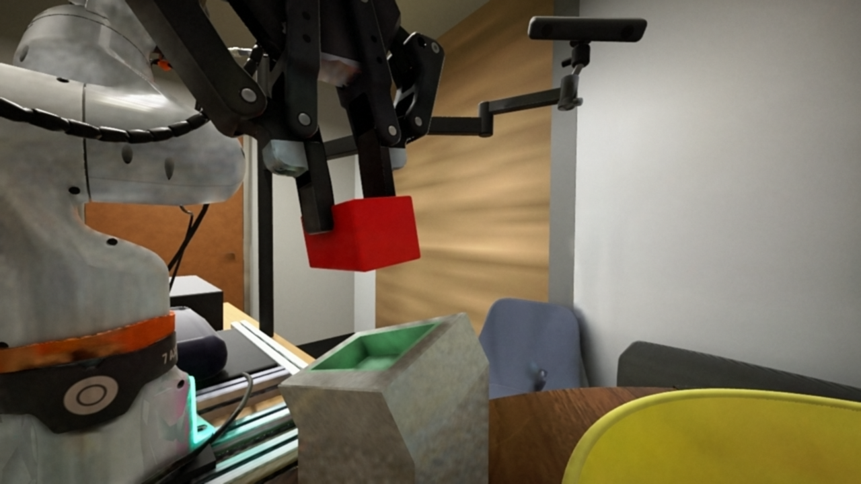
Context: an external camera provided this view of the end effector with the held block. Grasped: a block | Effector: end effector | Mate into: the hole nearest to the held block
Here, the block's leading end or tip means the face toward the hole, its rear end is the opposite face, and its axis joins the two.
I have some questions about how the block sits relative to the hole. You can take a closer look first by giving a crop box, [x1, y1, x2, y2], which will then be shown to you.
[220, 120, 540, 440]
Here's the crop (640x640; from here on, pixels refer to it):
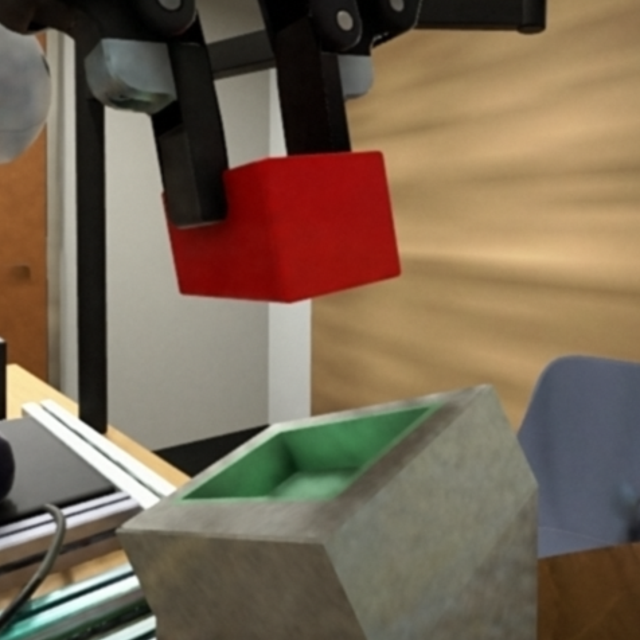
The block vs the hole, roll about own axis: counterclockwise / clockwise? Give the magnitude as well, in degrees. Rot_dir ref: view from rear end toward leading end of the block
clockwise, 8.6°
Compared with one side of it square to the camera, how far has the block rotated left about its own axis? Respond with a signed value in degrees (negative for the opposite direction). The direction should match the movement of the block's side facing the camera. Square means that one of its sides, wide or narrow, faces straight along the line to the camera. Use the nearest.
-27.3
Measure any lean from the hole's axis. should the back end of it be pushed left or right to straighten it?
left
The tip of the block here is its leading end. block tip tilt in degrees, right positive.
-14.7
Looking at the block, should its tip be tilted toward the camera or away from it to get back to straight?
toward
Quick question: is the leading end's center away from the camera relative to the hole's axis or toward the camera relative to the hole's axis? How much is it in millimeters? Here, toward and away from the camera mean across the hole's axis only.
away, 7.3 mm
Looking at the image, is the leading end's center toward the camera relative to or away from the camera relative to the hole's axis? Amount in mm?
away, 7.3 mm
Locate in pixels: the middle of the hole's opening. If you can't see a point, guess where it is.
[298, 455]
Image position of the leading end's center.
[281, 287]
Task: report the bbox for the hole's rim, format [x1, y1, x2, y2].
[179, 406, 432, 499]
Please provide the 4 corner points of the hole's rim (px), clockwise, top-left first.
[179, 499], [279, 432], [432, 406], [329, 494]
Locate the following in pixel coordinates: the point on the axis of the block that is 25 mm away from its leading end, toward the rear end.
[265, 185]
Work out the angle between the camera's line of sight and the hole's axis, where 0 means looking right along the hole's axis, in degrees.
76.0°
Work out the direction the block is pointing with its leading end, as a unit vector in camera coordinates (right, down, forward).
[0.14, 0.99, 0.07]
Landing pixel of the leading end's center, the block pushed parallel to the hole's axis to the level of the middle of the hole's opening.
[343, 422]
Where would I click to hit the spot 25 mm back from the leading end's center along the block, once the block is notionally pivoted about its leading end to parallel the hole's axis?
[238, 194]
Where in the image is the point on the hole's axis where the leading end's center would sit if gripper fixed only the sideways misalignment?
[230, 309]
